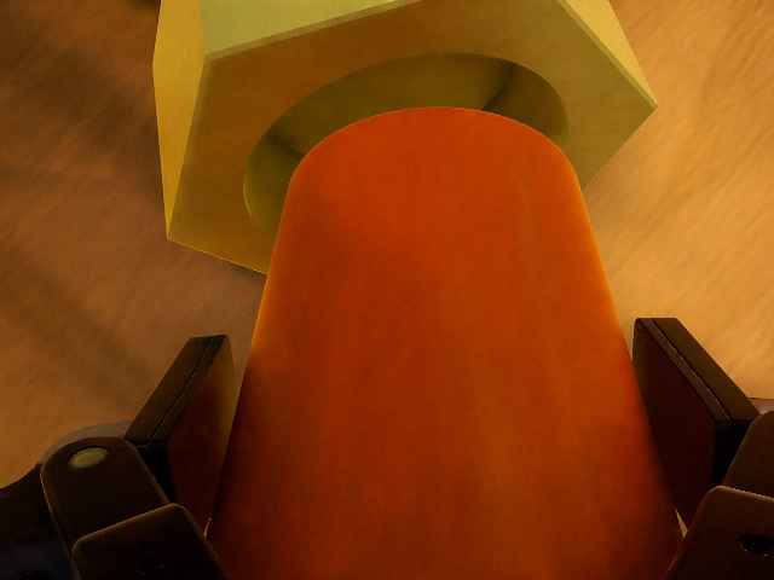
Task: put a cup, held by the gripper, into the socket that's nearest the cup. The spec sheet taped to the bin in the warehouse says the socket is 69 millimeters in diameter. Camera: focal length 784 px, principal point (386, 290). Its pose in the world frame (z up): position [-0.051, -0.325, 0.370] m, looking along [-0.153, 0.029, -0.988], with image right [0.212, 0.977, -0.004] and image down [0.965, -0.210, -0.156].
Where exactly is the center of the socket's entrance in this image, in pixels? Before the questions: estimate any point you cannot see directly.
(408, 176)
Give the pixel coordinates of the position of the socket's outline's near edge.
(376, 64)
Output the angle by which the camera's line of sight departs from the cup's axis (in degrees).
56 degrees
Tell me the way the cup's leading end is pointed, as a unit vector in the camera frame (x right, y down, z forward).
[0.00, -0.90, 0.44]
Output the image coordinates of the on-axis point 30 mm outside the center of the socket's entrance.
(441, 299)
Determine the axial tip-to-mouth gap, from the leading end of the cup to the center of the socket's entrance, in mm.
7.7 mm
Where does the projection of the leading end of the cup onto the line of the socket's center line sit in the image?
(416, 205)
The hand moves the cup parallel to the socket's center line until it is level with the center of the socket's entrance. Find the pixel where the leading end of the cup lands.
(422, 158)
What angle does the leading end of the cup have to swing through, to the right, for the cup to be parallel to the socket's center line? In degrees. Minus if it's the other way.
-12
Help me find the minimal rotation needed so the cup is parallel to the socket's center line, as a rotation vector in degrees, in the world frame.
[-4, -1, 11]
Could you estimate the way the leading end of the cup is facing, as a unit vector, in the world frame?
[-0.93, 0.21, -0.30]
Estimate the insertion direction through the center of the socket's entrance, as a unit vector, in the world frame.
[-0.95, 0.00, -0.32]
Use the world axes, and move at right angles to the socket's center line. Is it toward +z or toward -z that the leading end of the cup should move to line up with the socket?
-z
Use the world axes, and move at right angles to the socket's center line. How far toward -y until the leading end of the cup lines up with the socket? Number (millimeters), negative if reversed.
3.2
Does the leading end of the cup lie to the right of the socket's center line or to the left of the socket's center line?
Right
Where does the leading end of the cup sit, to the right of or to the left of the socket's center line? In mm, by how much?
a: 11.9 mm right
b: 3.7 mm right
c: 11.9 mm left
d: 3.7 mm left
b
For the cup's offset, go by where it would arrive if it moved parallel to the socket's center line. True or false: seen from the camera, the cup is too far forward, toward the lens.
True
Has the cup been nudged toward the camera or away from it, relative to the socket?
Toward it
